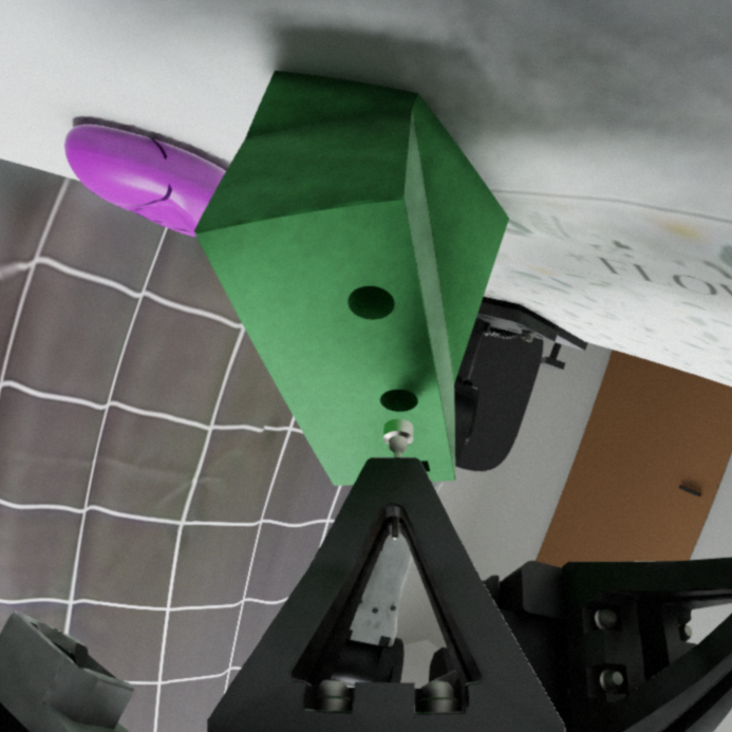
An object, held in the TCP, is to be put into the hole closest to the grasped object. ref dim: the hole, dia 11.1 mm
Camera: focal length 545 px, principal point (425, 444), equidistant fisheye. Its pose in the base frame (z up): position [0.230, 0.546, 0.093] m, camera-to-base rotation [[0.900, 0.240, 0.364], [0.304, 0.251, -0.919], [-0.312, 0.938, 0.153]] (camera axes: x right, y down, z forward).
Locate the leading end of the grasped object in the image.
(398, 427)
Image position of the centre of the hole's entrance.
(399, 400)
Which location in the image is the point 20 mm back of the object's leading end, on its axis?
(396, 490)
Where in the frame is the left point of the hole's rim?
(379, 399)
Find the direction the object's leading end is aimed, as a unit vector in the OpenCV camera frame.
[0.00, -0.85, 0.52]
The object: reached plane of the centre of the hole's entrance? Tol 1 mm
No
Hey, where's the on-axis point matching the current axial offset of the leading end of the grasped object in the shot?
(397, 424)
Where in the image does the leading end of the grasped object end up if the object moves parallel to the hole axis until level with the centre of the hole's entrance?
(399, 404)
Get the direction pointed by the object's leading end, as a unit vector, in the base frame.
[-0.01, -0.69, -0.72]
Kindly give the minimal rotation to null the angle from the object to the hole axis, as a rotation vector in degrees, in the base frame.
[0, -1, 1]
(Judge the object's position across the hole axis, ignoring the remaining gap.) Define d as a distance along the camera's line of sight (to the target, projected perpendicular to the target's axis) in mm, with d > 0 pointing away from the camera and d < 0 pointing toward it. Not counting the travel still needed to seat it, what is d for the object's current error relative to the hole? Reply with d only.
1.6
